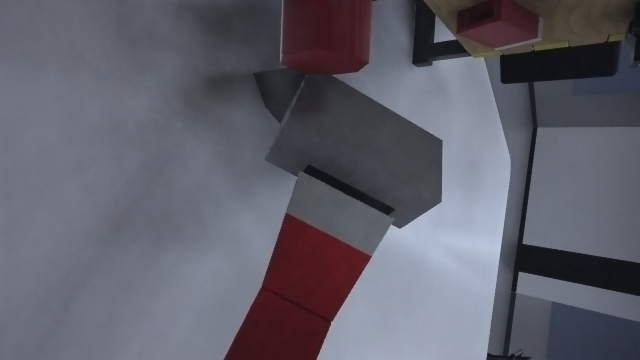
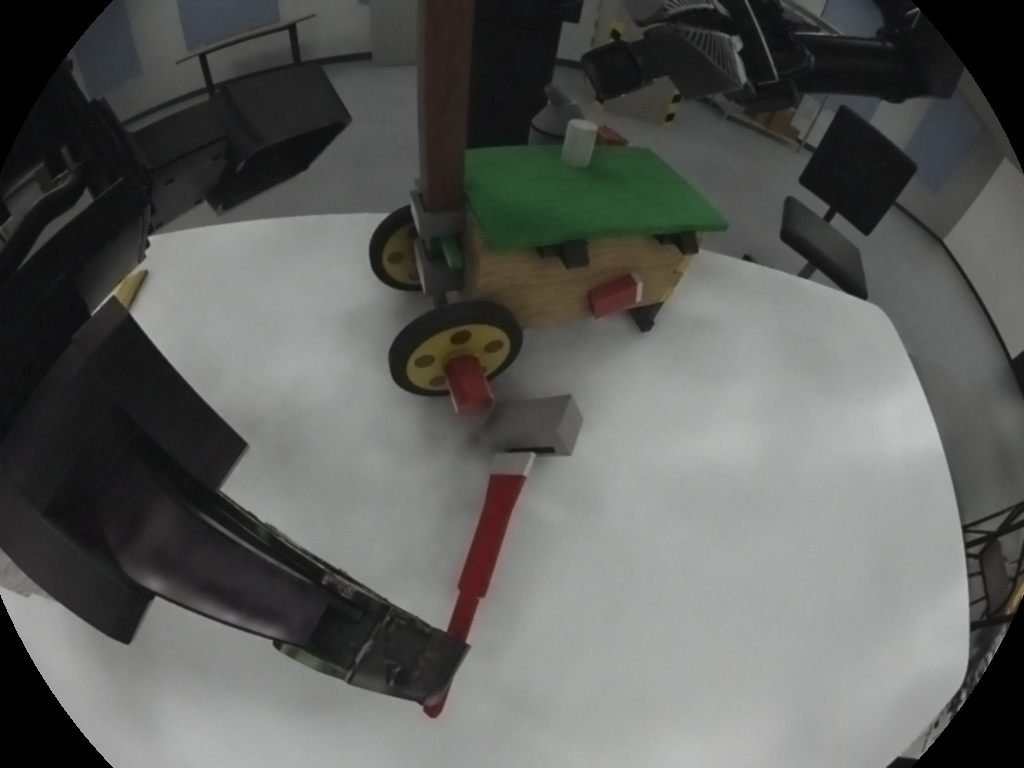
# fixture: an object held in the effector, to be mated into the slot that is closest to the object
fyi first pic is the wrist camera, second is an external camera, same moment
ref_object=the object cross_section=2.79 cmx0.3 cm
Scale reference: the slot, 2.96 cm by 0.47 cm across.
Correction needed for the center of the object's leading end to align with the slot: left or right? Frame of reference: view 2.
right
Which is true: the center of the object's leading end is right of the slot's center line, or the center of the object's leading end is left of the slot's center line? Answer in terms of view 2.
left
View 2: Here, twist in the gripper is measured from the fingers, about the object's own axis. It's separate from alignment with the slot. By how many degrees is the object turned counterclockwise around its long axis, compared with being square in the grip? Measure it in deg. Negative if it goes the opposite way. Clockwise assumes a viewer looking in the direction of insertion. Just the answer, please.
8
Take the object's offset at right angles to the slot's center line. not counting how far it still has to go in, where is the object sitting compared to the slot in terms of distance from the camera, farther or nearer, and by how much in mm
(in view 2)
nearer, 2.7 mm
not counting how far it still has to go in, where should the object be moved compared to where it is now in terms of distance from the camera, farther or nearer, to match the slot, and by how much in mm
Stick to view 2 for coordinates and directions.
farther, 2.7 mm
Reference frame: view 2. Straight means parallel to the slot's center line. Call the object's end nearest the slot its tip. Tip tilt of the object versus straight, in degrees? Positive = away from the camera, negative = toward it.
-16°
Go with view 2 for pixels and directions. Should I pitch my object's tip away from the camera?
Yes.
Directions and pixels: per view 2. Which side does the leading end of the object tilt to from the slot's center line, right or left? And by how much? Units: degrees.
7° left
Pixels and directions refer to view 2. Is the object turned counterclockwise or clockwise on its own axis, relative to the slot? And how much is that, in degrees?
10° counterclockwise
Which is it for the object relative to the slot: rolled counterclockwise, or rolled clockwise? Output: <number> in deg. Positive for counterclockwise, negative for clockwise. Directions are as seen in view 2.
10
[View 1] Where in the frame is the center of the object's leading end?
(346, 196)
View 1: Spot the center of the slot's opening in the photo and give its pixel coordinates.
(349, 191)
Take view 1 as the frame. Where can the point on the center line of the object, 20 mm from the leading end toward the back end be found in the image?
(314, 264)
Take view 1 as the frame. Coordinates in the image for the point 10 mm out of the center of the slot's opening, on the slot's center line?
(343, 218)
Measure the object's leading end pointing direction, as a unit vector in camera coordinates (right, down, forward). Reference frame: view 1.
[0.42, -0.81, 0.41]
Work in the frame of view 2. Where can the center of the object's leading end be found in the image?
(514, 453)
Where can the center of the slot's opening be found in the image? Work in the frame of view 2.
(529, 450)
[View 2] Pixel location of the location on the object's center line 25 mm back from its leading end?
(500, 499)
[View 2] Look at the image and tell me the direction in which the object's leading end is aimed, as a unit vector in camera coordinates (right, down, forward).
[0.28, -0.84, 0.46]
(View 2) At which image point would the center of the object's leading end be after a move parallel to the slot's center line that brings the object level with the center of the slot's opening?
(519, 443)
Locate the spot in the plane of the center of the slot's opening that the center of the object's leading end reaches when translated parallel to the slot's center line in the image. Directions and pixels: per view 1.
(351, 175)
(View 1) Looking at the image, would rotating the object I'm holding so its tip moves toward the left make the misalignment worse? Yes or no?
No
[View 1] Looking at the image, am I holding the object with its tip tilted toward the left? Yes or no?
No
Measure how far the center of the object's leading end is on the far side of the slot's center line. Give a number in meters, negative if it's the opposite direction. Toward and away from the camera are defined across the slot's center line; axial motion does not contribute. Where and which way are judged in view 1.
-0.0070
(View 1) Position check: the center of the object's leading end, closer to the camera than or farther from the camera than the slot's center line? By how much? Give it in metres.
0.0070 m closer
